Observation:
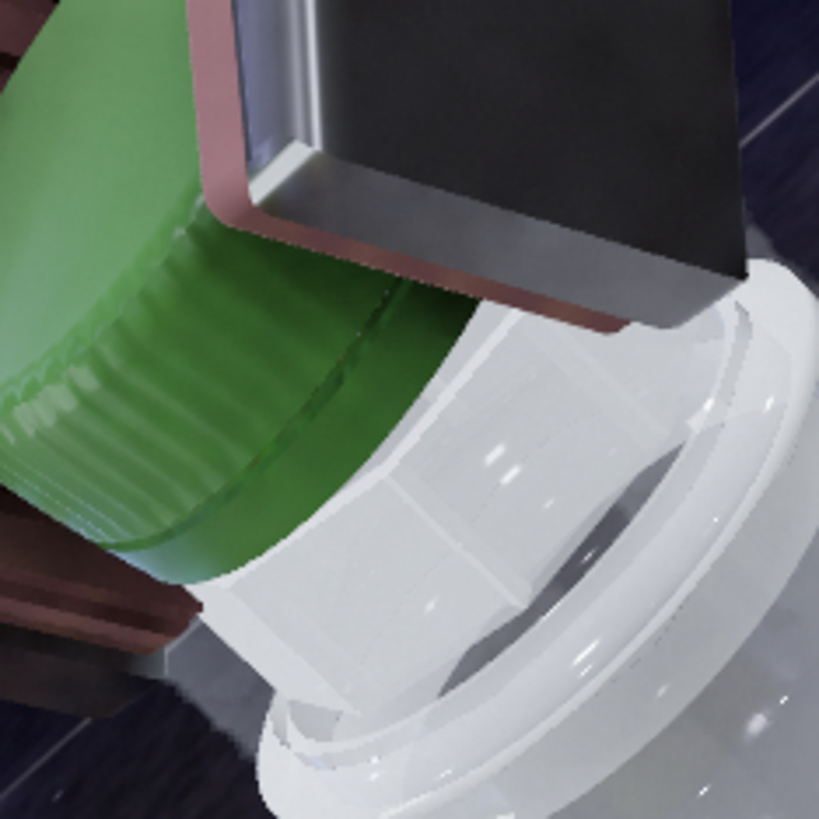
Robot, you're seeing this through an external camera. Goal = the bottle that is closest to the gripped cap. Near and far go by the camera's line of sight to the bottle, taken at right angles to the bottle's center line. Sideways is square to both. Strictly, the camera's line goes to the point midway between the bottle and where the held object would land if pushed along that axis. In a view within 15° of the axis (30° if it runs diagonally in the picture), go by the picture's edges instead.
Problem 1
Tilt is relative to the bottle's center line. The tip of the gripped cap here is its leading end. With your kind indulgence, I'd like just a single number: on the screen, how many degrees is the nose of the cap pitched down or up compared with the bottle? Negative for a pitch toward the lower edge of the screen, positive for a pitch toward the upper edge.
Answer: +10.7°

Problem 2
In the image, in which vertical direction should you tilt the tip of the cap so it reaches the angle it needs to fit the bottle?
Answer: Down

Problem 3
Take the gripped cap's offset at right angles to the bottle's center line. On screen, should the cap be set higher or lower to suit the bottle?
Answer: lower

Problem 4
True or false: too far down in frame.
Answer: False

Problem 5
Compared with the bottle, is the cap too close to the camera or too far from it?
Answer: Too close

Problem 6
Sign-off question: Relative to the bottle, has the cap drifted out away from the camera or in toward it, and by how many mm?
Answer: In toward the camera, 6 mm
